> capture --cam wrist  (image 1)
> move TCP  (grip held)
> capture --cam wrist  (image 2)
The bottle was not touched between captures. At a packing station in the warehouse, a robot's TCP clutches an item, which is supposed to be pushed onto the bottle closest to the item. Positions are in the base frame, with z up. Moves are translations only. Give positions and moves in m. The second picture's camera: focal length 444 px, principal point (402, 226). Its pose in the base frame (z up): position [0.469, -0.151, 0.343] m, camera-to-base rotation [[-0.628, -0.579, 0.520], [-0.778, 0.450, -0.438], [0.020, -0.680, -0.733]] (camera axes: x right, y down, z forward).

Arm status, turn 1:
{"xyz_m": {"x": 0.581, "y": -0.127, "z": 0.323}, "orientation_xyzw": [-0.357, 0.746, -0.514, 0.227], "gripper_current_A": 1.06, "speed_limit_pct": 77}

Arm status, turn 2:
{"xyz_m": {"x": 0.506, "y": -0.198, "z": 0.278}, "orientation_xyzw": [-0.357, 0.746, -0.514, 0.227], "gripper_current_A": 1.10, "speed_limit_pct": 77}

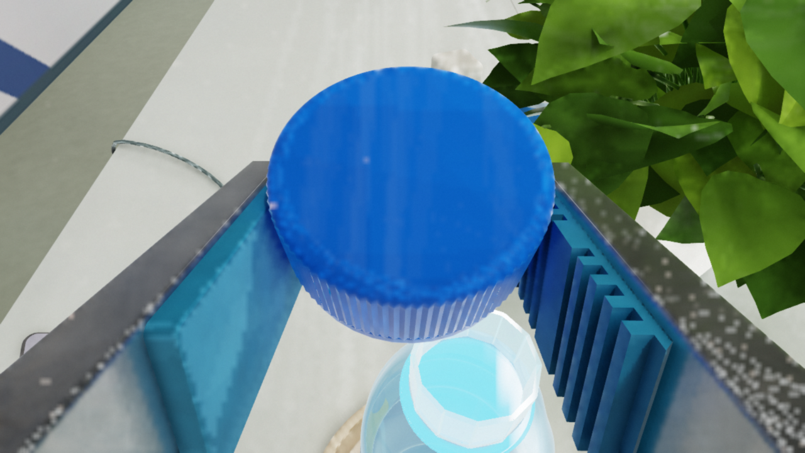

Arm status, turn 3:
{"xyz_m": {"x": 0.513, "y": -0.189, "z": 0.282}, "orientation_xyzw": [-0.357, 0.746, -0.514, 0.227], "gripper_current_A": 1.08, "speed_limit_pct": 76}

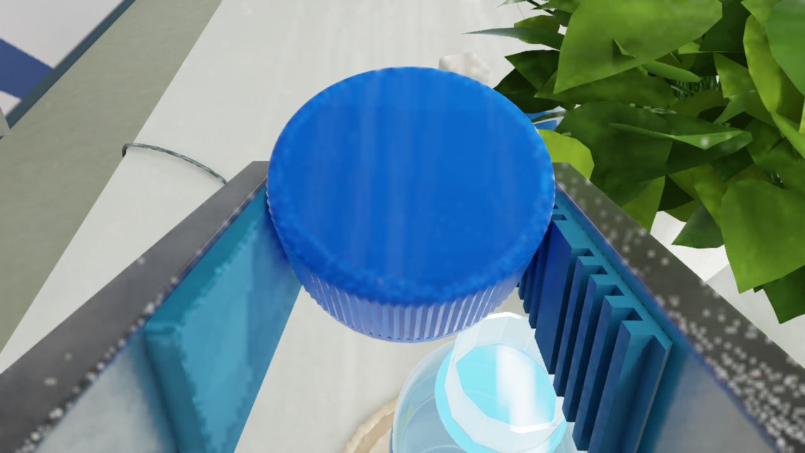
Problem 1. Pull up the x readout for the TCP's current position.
0.513 m

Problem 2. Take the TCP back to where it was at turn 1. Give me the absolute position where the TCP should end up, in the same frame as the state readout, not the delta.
{"x": 0.581, "y": -0.127, "z": 0.323}

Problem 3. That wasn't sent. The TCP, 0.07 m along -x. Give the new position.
{"x": 0.443, "y": -0.189, "z": 0.282}
